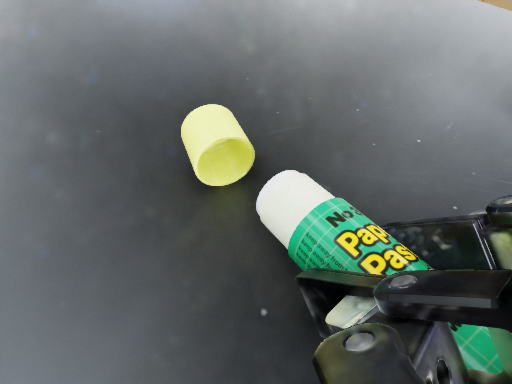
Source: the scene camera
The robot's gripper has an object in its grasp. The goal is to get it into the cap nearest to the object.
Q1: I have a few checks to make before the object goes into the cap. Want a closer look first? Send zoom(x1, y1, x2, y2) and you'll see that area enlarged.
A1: zoom(120, 40, 430, 350)
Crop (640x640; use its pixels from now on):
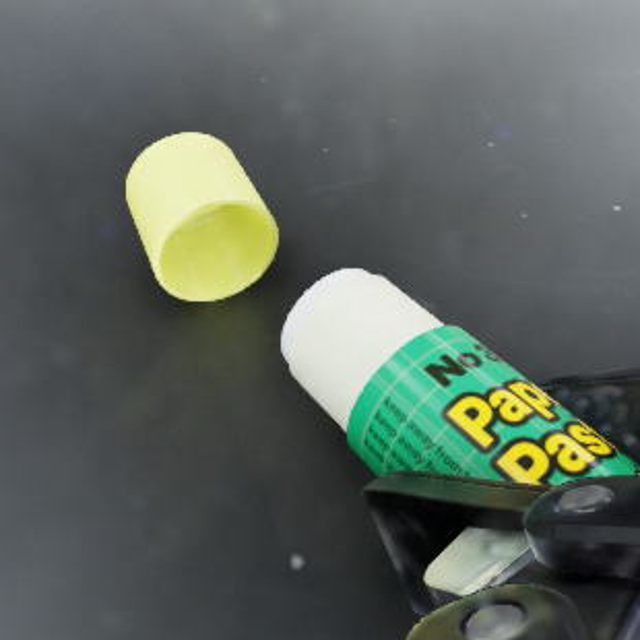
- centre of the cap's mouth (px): [217, 253]
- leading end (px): [328, 318]
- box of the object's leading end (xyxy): [278, 266, 374, 367]
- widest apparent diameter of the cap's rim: 120 px
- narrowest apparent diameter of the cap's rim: 86 px
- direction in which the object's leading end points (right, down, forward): [-0.56, -0.55, 0.62]
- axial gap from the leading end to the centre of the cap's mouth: 30.9 mm
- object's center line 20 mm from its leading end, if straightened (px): [372, 391]
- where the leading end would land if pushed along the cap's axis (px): [274, 227]
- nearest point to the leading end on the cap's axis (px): [265, 348]

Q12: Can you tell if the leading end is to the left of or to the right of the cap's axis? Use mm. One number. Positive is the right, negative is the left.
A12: 14.4

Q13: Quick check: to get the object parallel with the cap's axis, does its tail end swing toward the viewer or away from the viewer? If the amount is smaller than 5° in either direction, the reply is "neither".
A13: neither

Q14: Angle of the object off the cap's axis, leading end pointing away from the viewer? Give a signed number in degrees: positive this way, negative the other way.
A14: 0

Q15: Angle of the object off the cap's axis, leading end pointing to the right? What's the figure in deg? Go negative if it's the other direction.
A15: -14

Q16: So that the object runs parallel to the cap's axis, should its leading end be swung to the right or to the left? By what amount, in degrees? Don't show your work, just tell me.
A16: 14° right
